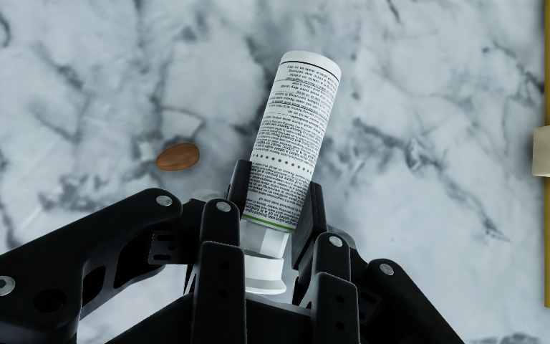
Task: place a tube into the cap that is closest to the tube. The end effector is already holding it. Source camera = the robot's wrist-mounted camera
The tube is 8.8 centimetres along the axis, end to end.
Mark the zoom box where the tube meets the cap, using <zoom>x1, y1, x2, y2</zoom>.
<zoom>140, 40, 410, 310</zoom>
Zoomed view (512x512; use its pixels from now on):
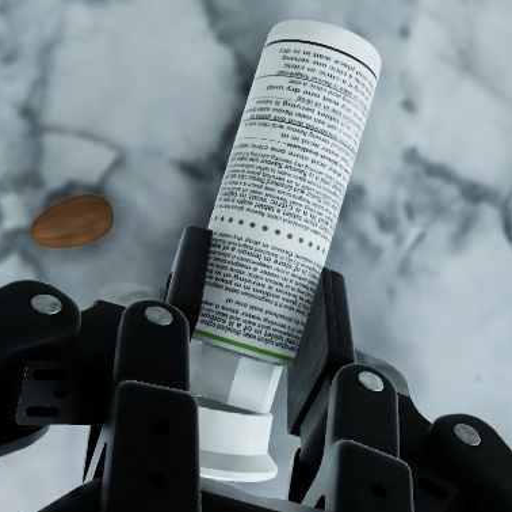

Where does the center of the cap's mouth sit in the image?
(211, 403)

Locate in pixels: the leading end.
(220, 397)

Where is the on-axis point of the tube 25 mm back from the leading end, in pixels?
(251, 293)

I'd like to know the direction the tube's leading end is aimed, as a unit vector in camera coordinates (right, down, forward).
[-0.29, 0.95, -0.11]

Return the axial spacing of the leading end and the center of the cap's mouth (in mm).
1.6

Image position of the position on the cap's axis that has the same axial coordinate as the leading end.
(213, 396)

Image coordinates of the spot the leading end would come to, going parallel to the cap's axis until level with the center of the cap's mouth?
(219, 404)

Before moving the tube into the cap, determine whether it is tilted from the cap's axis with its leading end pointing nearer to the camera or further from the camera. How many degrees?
1° further

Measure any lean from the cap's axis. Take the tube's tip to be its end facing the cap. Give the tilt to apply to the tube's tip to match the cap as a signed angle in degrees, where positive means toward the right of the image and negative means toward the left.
+6°

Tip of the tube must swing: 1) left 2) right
2

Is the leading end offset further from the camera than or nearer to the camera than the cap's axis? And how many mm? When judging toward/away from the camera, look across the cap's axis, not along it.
Can't tell exactly from this view: somewhere between 4.0 mm nearer and 10.0 mm further. I'd look again from closer, or from another side.

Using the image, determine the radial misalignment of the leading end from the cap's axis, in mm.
1.9
